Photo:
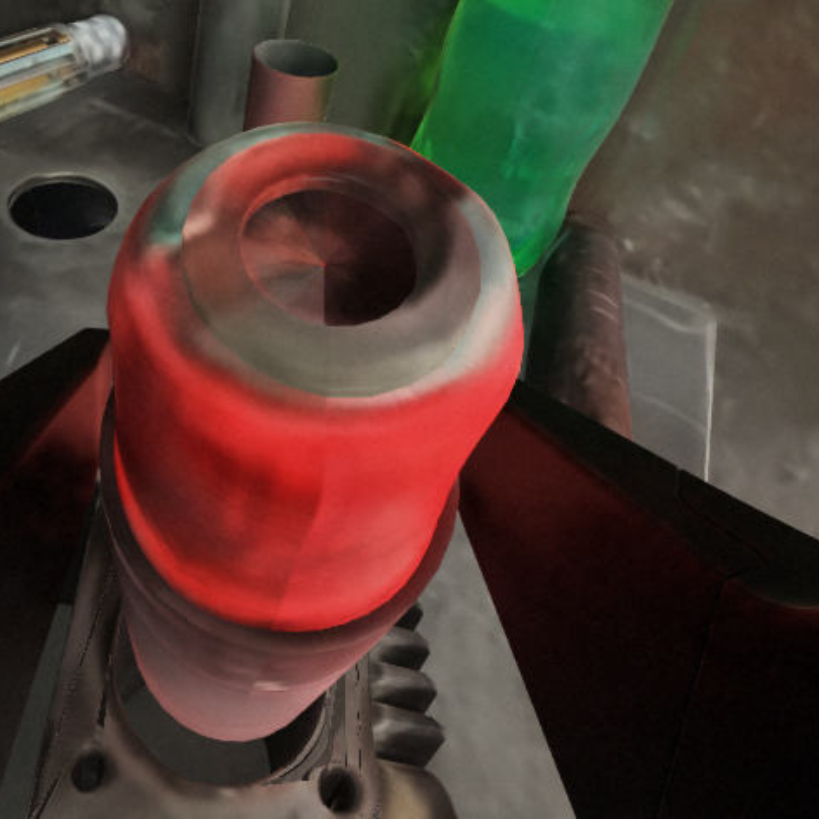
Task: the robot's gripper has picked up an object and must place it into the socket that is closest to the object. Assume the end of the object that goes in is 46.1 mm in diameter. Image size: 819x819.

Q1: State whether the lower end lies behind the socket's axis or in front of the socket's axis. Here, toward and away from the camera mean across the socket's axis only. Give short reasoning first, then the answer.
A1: Lower end at [231, 611], socket at [220, 652]
Gap along the axis ≈ 8.9 mm
Pushed straight in, it lands at [226, 630]
Its miss has a component of 22.9 px away from the viewer
Scale that way ≈ 4.65 px/mm
Offset = 22.9 / 4.65 = 4.9 mm
So: behind
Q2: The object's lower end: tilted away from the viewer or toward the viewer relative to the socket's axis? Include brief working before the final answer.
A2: Lower end at [231, 611]
50 mm back along its center line: [249, 544]
If it were straight, that would be at [268, 480]
The difference has a component of 61.8 px toward the viewer
At about 5.03 px/mm, that's 61.8 / 5.03 = 12.3 mm
Its top leans asin(12.3 / 50) = 14° that way, so its lower end points away from the viewer
So: away
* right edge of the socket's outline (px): [323, 696]
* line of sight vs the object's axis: 12°
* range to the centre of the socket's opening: 20.2 cm
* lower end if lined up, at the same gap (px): [225, 633]
